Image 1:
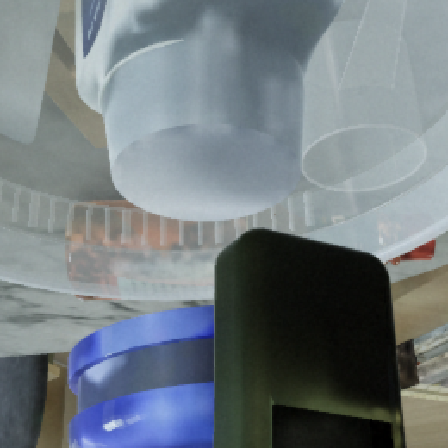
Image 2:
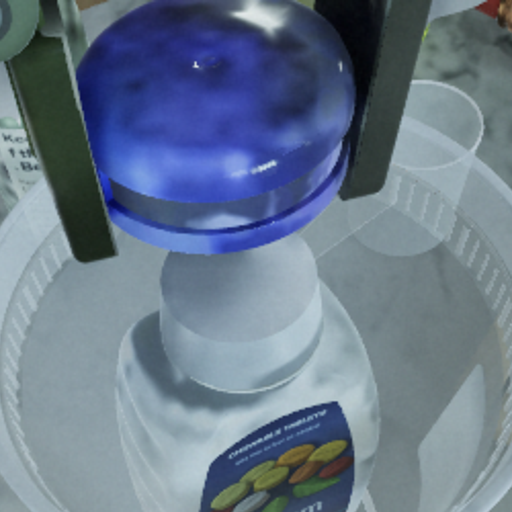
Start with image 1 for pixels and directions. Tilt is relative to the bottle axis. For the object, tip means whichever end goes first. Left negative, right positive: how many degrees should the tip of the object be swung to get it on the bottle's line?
3°
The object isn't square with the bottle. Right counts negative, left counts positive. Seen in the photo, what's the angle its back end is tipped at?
-3°
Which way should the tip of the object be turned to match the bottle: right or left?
Right
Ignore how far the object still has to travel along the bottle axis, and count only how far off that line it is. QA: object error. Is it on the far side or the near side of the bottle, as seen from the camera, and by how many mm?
Near side, 2.7 mm
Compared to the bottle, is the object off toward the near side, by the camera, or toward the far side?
Toward the near side, 2.7 mm.
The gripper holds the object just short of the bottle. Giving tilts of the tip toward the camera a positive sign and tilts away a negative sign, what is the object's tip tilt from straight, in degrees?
+3°
